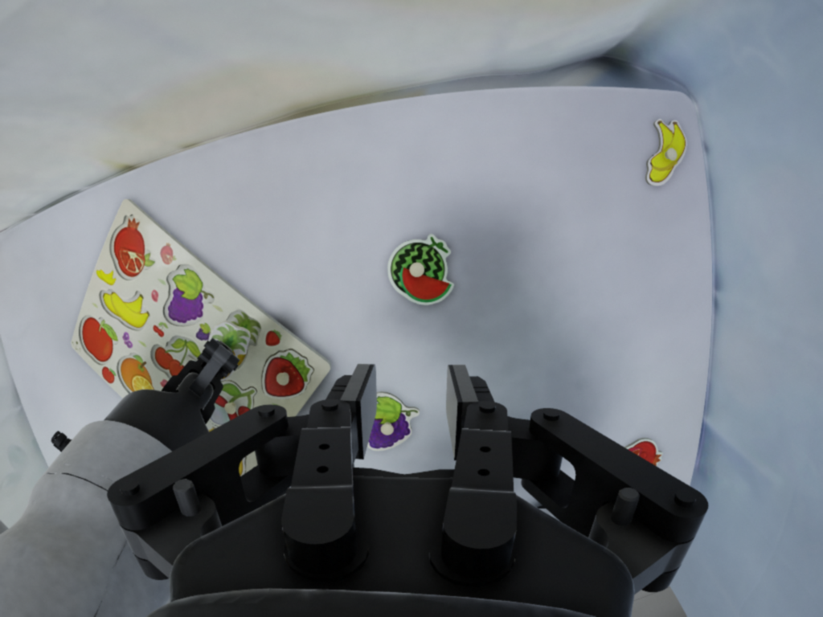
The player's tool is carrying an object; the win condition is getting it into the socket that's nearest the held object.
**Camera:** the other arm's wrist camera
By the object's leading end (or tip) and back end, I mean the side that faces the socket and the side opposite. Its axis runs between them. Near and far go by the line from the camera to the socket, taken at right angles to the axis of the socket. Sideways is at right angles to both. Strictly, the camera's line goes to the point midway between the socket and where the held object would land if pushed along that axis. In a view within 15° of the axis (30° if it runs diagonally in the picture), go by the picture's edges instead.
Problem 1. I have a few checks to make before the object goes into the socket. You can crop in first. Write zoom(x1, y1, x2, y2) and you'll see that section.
zoom(170, 290, 290, 410)
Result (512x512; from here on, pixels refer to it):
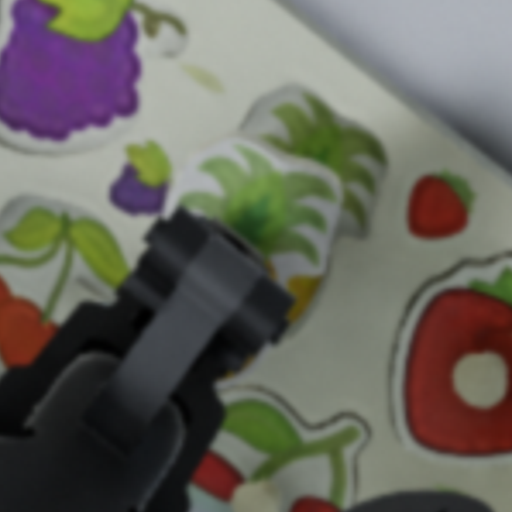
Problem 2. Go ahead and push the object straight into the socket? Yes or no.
No. Tilt the object's back end 22 deg toward the top of the picture and 7 deg away from the viewer, pivoting on its leading end. Shift the object 2 mm toward the top of the picture and 1 mm away from the viewer. Then slide it straight in.
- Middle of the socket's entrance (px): [275, 221]
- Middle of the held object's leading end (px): [227, 265]
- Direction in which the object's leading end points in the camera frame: [-0.28, -0.45, 0.85]
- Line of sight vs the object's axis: 34 deg
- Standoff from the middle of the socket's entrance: 29 mm
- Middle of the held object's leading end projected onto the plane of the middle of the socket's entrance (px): [282, 226]
